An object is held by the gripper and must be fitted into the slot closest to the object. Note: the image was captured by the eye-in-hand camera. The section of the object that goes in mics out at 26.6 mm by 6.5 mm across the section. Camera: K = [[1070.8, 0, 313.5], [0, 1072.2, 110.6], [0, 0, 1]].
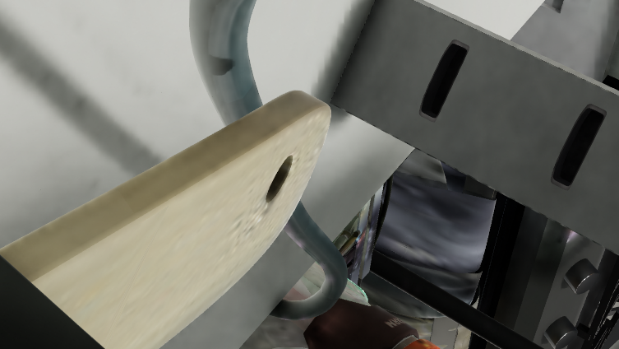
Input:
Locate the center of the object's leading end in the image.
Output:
(299, 158)
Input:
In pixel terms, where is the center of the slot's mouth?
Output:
(576, 146)
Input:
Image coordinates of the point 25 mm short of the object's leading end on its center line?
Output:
(231, 204)
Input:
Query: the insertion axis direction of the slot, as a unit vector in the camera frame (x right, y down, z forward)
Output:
[0.42, 0.01, 0.91]
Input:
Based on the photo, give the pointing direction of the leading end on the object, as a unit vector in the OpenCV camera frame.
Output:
[0.35, -0.20, 0.91]
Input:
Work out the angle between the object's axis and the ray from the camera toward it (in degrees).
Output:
26 deg
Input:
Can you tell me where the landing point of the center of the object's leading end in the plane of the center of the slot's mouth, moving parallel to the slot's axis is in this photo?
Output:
(578, 138)
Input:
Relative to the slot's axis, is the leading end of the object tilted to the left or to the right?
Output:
Left
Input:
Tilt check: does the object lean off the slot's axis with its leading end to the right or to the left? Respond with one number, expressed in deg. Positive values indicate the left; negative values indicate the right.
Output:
3
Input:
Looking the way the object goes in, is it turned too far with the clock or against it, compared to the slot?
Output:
With it
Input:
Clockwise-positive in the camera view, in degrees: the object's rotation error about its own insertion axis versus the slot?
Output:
2°
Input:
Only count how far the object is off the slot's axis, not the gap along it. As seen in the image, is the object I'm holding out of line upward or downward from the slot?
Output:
upward
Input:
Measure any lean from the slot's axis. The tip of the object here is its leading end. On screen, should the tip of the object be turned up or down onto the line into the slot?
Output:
down
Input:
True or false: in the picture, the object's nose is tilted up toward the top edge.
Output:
True
